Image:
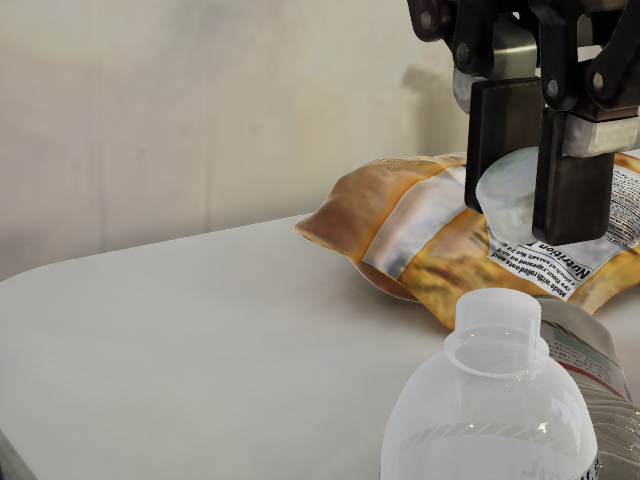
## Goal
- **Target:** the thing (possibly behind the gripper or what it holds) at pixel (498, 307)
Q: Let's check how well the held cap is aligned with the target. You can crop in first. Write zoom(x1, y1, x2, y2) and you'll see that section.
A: zoom(350, 130, 640, 420)
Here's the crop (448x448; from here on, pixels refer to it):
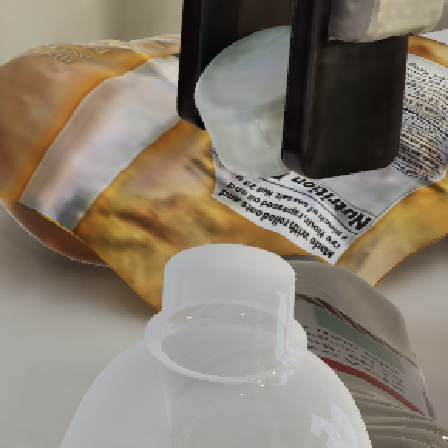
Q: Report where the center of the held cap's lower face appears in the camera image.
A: (289, 129)
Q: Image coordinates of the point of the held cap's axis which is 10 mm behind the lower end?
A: (270, 85)
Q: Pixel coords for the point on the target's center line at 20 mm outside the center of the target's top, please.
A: (236, 176)
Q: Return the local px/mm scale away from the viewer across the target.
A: 2.6
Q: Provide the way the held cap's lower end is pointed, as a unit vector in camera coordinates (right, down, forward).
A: [0.38, 0.77, 0.51]
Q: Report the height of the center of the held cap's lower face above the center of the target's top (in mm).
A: 29.2 mm
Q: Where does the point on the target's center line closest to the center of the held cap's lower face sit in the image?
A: (239, 130)
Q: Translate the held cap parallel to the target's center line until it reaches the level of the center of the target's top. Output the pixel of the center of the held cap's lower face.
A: (279, 272)
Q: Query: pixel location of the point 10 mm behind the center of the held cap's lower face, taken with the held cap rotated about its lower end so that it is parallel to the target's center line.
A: (292, 78)
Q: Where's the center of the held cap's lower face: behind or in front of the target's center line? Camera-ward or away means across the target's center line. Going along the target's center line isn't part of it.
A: behind
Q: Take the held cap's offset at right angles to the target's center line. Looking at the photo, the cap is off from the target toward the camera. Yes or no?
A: No
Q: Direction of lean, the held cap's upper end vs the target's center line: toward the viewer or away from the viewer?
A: toward
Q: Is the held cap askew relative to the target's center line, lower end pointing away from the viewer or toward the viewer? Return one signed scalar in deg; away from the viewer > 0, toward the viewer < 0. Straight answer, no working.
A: +9.6
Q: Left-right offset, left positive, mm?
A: -9.0 mm
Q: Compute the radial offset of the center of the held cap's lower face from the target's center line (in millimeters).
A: 9.2 mm
